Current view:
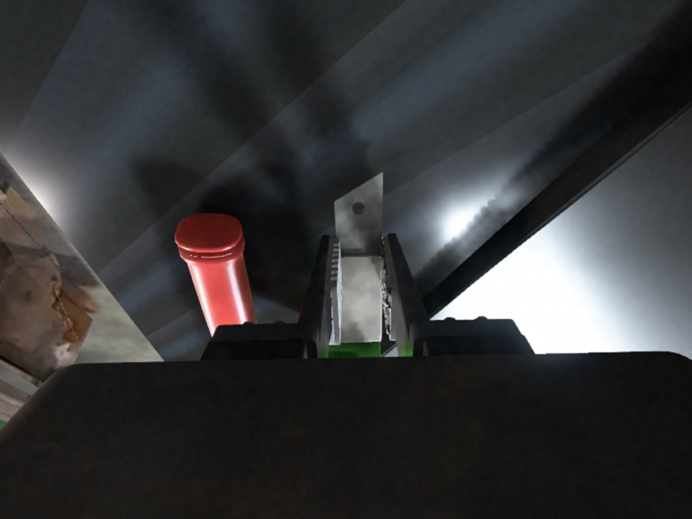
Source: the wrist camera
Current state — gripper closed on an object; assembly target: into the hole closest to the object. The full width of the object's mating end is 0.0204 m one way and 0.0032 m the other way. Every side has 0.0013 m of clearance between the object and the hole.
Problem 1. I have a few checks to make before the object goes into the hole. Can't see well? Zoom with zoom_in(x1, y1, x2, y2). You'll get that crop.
zoom_in(280, 210, 470, 400)
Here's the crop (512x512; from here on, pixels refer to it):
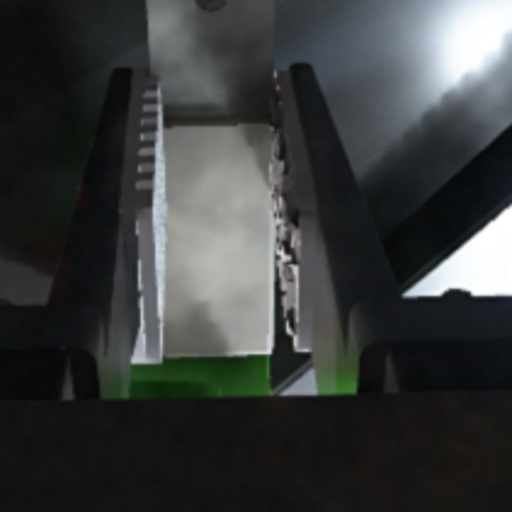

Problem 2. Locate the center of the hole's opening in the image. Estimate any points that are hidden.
[159, 395]

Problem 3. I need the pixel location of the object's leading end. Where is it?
[215, 356]

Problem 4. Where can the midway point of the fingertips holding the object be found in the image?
[213, 134]

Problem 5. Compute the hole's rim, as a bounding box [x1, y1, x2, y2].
[95, 378, 222, 413]

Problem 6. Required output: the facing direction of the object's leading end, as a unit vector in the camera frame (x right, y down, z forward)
[0.01, 0.83, 0.55]

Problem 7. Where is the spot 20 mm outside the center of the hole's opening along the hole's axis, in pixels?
[169, 348]

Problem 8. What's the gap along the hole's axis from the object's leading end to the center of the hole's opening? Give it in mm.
8.4 mm

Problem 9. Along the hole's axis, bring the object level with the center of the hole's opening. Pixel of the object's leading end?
[209, 375]

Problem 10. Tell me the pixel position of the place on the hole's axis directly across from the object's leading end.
[163, 377]

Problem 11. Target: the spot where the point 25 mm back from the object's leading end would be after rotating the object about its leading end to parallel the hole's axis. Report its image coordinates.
[235, 289]

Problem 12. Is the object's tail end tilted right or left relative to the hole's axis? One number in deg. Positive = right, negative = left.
-10

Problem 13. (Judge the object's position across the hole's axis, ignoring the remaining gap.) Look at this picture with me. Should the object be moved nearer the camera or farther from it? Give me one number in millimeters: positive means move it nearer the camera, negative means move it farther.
+6.4 mm

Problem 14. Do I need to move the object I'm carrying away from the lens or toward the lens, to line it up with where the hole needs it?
I need to move it toward the lens.

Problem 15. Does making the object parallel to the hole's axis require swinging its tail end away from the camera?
No

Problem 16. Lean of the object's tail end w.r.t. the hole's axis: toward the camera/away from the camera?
Away

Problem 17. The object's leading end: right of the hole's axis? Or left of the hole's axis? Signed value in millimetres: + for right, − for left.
8.0
